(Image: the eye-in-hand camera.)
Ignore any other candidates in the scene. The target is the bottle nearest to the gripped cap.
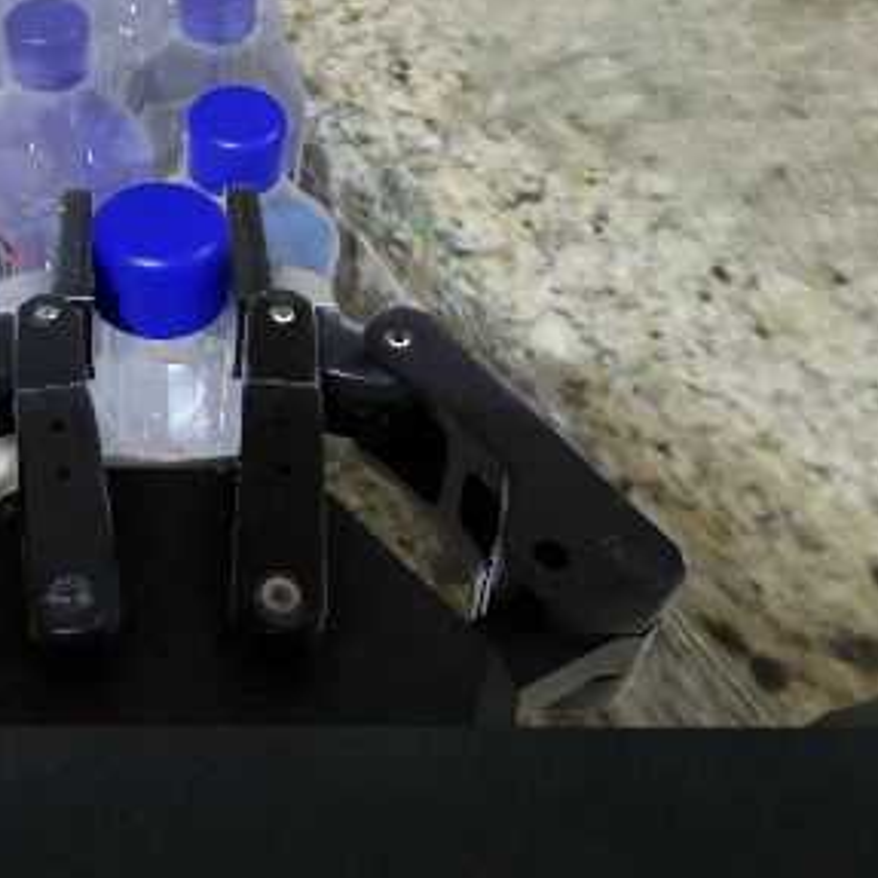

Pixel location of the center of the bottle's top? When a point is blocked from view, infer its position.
(150, 342)
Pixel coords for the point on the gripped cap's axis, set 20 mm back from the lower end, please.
(160, 217)
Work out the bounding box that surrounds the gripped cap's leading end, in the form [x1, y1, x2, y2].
[91, 248, 227, 340]
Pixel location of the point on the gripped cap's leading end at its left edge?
(91, 291)
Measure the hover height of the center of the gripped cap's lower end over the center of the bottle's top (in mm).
17.9 mm
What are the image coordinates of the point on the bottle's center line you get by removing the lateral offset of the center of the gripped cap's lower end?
(151, 292)
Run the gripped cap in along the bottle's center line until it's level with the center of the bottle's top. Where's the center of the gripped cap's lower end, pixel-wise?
(158, 342)
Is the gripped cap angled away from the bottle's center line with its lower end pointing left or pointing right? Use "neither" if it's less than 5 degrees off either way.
neither
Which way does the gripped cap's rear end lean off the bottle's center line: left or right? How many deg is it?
0 degrees
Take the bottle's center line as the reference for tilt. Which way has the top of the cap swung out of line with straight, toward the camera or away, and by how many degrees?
Away from the camera, 9°
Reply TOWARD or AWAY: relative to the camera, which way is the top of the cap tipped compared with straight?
AWAY
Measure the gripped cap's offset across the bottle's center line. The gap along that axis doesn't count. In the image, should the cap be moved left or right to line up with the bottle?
Left
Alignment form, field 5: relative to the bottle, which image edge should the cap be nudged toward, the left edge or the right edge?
Left edge
